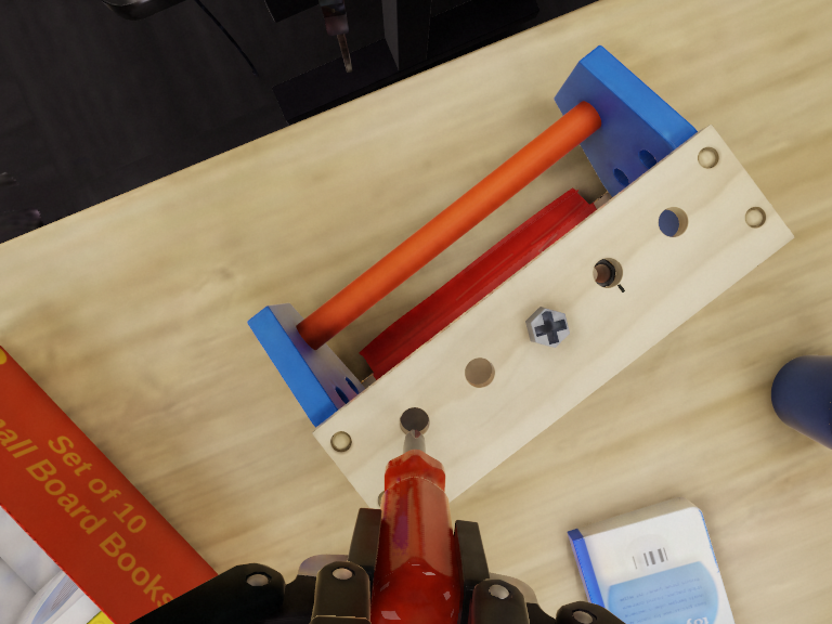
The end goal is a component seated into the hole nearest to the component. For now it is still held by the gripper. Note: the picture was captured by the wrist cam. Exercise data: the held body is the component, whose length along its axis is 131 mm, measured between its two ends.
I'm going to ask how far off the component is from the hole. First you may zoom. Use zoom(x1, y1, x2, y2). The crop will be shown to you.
zoom(360, 370, 470, 480)
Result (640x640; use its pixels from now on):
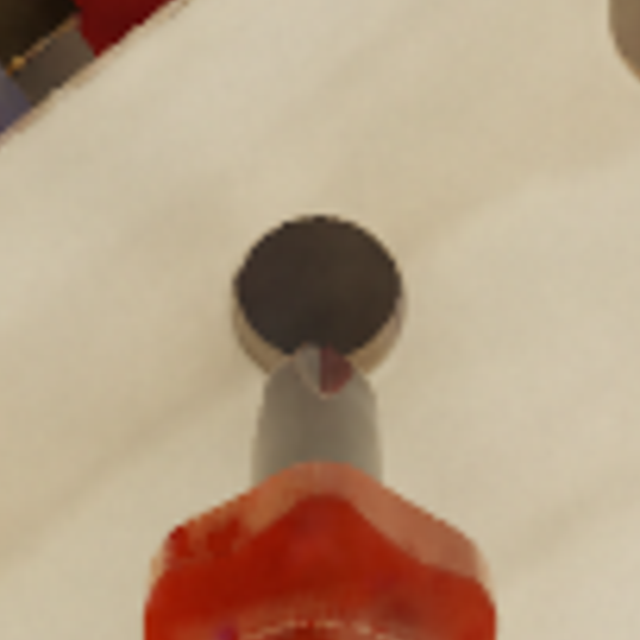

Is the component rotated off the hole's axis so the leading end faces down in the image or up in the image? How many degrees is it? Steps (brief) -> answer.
Leading end at (316, 367)
30 mm back along its center line: (317, 506)
If it were straight, that would be at (318, 472)
The difference has a component of 34.1 px down in the image
At about 13.26 px/mm, that's 34.1 / 13.26 = 2.6 mm
Its rear end leans asin(2.6 / 30) = 5° that way, so its leading end points up in the image
So: up, 5 degrees

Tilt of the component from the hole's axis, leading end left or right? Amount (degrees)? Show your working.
Leading end at (316, 367)
30 mm back along its center line: (317, 506)
If it were straight, that would be at (318, 472)
The difference has a component of 1.7 px left
At about 13.29 px/mm, that's 1.7 / 13.29 = 0.1 mm
Its rear end leans asin(0.1 / 30) = 0° that way
So: 0 degrees

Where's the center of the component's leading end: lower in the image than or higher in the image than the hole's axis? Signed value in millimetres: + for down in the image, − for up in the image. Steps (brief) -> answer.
Leading end at (316, 367), hole at (318, 303)
Gap along the axis ≈ 2.4 mm
Pushed straight in, it lands at (315, 359)
Its miss has a component of 56.8 px down in the image
Scale that way ≈ 11.72 px/mm
Offset = 56.8 / 11.72 = 4.8 mm
So: +4.8

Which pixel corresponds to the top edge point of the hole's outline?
(318, 216)

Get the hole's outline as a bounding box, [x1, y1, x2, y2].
[232, 216, 404, 389]

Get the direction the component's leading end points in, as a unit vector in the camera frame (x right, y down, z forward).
[-0.01, -0.13, 0.99]

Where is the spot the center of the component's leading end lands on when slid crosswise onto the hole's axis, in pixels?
(318, 310)
